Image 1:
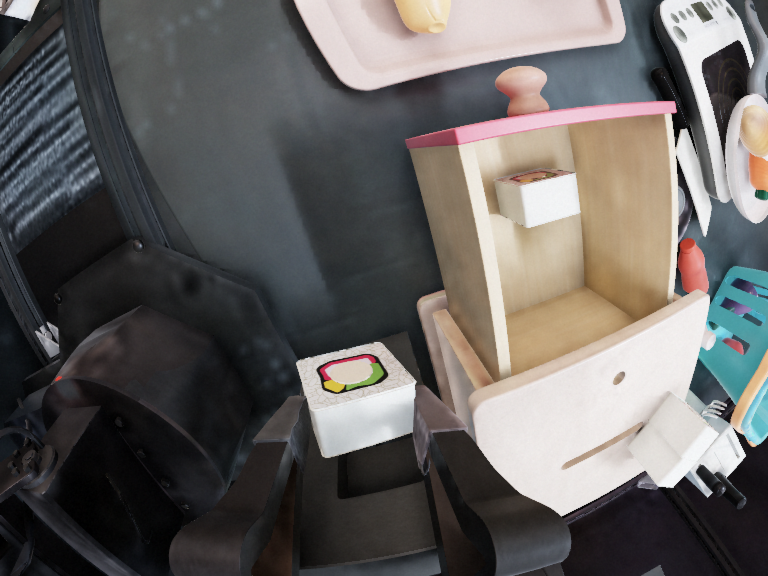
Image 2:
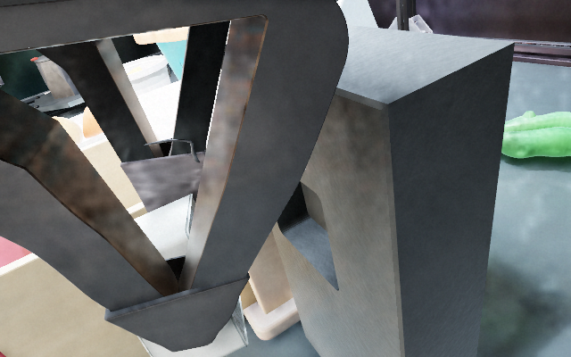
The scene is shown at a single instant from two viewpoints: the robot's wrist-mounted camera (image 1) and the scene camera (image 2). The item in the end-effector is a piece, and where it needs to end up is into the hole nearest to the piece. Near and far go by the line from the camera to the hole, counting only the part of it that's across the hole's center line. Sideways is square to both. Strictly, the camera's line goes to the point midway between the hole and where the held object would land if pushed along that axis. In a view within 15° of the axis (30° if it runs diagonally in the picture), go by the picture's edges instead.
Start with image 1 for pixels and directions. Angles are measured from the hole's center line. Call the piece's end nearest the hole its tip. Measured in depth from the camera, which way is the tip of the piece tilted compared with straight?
Toward the camera
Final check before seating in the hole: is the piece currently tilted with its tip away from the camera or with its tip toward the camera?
It is tilted with its tip 2° toward the camera.
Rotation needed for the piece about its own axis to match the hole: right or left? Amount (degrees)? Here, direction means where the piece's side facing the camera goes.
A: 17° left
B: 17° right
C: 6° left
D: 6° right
A
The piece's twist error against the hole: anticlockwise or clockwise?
The twist error is anticlockwise.
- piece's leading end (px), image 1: (357, 417)
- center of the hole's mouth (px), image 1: (377, 457)
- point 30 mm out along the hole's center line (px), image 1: (355, 413)
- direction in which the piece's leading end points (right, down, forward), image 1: [0.08, 0.95, 0.30]
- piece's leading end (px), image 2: (217, 261)
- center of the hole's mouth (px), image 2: (295, 217)
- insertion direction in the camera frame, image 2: [0.84, -0.43, 0.32]
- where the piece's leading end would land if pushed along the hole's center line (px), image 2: (295, 217)
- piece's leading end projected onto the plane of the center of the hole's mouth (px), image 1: (377, 457)
